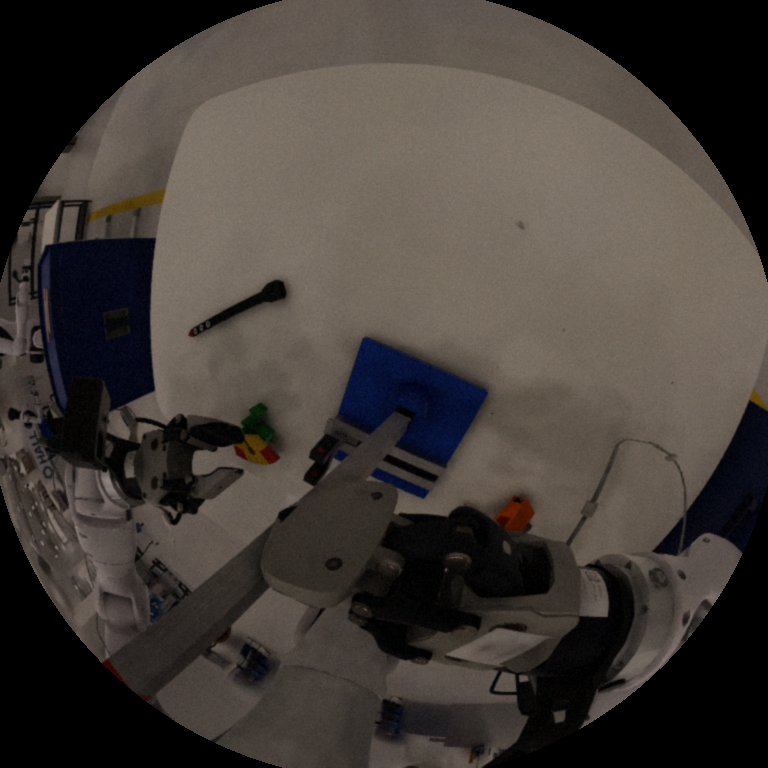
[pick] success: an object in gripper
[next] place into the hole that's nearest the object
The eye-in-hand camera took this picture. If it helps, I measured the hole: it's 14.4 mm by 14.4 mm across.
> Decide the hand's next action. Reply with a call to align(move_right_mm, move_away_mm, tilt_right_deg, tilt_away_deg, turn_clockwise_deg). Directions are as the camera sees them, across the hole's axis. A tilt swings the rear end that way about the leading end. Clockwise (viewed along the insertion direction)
align(0.5, 0.1, 9, 0, 5)

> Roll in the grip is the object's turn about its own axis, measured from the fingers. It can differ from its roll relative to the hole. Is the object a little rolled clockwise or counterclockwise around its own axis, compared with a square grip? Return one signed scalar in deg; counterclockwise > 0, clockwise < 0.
-1

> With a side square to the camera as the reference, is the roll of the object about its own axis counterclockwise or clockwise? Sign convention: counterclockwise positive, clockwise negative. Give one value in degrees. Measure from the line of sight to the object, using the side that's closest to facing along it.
+21
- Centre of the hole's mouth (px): x=402, y=416
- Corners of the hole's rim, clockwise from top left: x=397, y=405, x=414, y=413, x=407, y=427, x=391, y=420
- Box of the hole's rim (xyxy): [391, 405, 414, 427]
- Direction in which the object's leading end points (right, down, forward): [0.39, -0.25, 0.88]
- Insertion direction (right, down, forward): [0.25, -0.32, 0.91]
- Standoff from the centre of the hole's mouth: 10 mm
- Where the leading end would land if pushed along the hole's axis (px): x=402, y=416
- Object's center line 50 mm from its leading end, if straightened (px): x=384, y=455
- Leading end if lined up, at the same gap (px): x=400, y=422
